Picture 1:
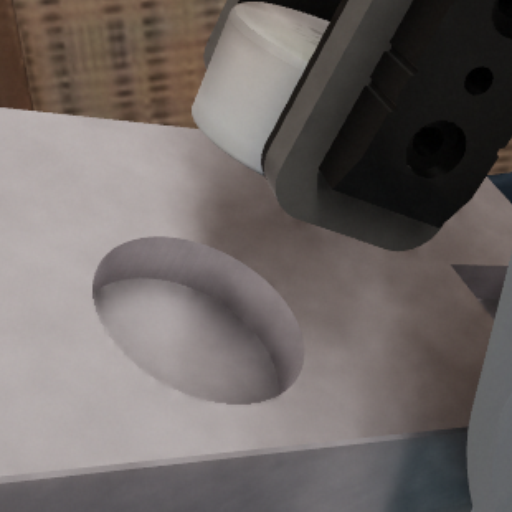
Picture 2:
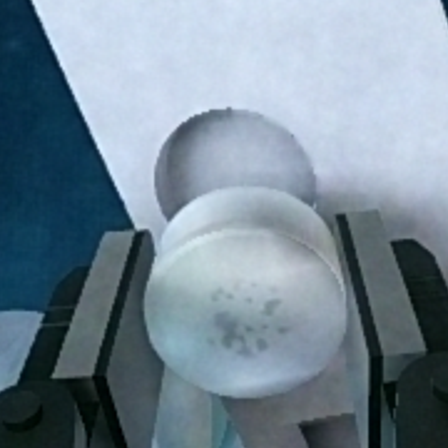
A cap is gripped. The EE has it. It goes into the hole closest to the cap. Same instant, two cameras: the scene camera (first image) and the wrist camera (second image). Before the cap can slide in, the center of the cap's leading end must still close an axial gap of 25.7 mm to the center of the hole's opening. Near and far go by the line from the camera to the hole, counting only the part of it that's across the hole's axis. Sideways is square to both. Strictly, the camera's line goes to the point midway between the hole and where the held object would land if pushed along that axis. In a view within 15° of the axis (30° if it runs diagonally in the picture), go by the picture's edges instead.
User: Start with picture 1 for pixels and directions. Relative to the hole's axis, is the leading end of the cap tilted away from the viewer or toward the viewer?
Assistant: Toward

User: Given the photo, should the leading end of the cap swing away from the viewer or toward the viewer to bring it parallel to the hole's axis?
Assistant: Away

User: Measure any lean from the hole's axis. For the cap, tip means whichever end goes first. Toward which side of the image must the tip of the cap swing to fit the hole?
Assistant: Left

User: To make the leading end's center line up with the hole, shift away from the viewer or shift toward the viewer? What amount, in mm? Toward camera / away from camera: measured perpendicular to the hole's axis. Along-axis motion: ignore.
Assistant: Toward, 8.4 mm

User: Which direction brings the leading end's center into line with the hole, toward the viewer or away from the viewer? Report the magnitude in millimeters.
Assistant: Toward, 8.4 mm
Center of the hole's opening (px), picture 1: (201, 313)
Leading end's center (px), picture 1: (295, 149)
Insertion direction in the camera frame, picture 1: [-0.37, 0.75, 0.55]
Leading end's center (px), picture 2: (247, 270)
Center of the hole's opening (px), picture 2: (233, 188)
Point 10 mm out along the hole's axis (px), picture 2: (222, 208)
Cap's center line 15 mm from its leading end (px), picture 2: (245, 320)
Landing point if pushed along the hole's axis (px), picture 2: (272, 207)
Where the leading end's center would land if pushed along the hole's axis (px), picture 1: (221, 284)

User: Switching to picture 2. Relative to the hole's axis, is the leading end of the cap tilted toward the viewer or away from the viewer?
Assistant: Away

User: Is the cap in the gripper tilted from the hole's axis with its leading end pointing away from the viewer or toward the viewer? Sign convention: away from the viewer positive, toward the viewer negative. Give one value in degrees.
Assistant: 4
